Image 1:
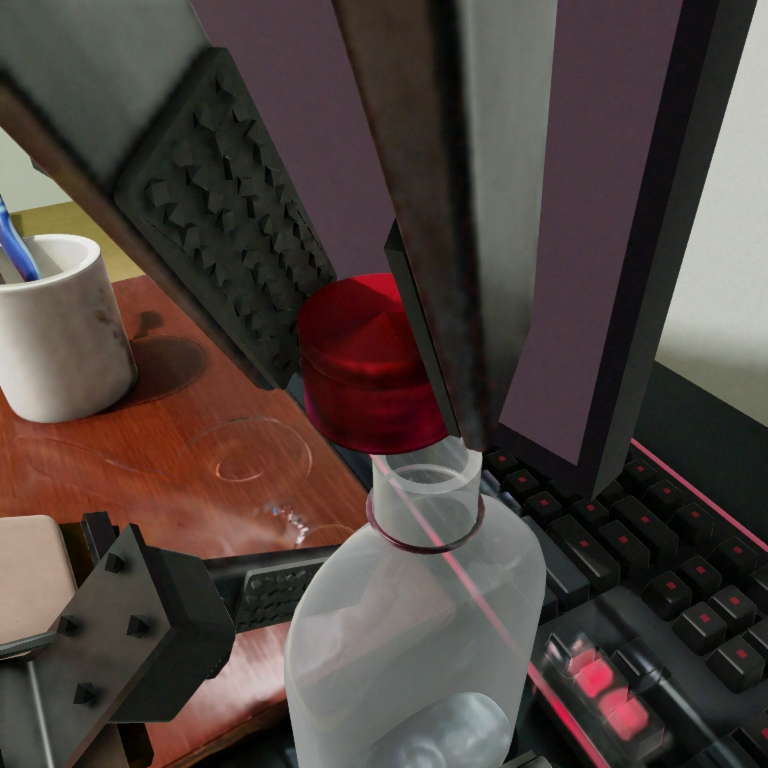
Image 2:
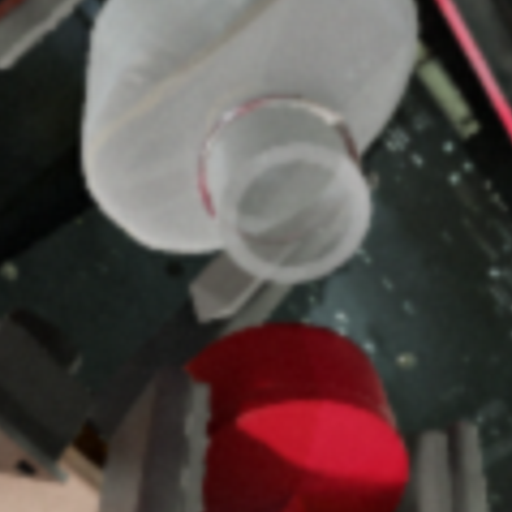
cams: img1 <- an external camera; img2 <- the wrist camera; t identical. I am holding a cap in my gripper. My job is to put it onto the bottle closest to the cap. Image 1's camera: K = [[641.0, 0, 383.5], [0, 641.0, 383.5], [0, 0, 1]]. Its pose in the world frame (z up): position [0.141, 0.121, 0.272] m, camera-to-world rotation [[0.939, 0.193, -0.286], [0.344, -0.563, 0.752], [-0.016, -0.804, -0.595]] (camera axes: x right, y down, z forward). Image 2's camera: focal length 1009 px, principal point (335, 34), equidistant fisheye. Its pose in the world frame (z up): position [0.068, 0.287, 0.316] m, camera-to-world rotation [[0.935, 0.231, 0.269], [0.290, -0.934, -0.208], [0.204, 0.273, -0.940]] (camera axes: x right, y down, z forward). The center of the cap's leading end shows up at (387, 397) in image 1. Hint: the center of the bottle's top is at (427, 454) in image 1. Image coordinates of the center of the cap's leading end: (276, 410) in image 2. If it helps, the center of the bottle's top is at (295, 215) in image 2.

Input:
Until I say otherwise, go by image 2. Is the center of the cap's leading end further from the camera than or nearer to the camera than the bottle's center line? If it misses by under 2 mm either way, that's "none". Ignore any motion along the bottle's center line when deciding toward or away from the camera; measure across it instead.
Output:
further

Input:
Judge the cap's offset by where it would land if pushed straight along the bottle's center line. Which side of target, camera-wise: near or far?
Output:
Far.
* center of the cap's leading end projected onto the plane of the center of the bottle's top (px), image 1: (389, 507)
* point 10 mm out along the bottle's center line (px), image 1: (428, 420)
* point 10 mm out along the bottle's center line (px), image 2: (306, 244)
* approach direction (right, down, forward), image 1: [0.02, 0.80, 0.59]
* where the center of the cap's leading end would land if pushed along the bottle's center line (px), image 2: (250, 307)
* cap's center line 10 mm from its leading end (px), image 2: (287, 454)
